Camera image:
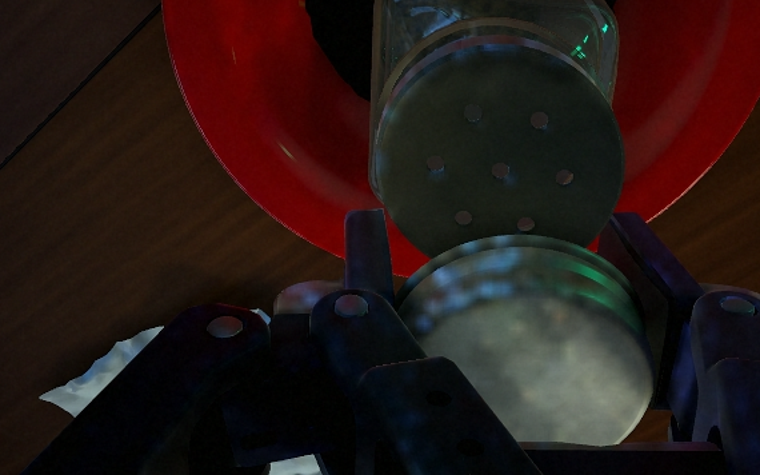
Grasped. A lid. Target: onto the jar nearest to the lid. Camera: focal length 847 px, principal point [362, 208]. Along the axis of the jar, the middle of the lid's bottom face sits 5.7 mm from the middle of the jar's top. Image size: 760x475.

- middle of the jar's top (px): [499, 172]
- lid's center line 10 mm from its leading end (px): [523, 383]
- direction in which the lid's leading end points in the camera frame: [-0.01, -0.59, 0.81]
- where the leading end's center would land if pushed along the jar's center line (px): [509, 320]
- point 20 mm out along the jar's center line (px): [517, 232]
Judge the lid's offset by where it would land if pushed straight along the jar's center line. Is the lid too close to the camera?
No.
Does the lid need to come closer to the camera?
Yes.
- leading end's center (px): [513, 339]
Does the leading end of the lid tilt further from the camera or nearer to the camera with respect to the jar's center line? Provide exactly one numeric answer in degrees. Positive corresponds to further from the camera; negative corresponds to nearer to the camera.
-8.6
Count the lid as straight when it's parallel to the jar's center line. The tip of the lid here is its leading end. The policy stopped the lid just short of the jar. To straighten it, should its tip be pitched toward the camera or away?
Its tip should be pitched away from the camera.
